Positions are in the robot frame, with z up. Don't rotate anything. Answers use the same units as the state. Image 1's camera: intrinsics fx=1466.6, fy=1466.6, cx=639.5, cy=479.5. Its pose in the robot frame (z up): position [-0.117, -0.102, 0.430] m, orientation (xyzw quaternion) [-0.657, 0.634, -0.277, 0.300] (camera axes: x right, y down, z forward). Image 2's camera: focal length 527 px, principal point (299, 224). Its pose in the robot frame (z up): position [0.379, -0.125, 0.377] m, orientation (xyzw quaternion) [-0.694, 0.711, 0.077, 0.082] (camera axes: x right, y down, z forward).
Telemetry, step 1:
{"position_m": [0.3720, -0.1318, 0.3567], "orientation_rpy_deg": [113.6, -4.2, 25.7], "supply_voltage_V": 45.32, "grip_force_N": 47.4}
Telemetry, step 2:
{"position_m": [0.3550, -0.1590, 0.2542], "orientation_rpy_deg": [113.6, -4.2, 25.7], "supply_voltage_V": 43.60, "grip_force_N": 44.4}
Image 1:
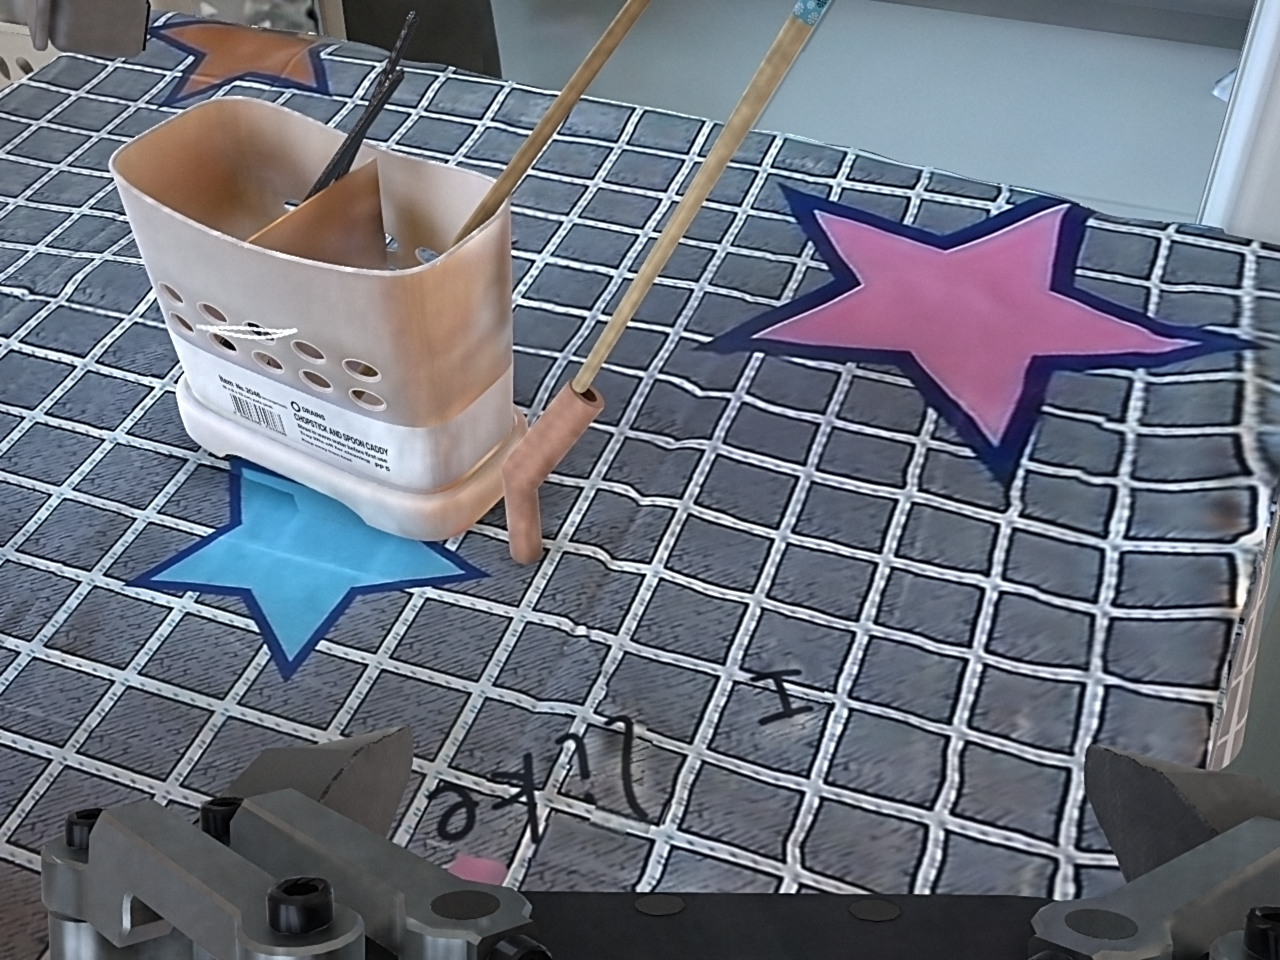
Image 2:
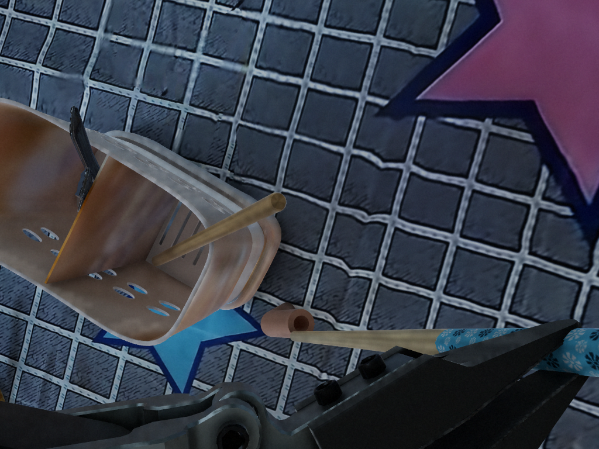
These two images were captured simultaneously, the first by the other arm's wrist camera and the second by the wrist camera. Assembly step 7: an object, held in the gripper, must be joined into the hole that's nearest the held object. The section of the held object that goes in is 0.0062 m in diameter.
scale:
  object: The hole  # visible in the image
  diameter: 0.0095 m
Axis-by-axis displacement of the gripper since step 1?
[-0.0170, -0.0272, -0.1025]

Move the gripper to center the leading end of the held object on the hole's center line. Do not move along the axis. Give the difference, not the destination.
[0.0063, -0.0044, -0.0045]
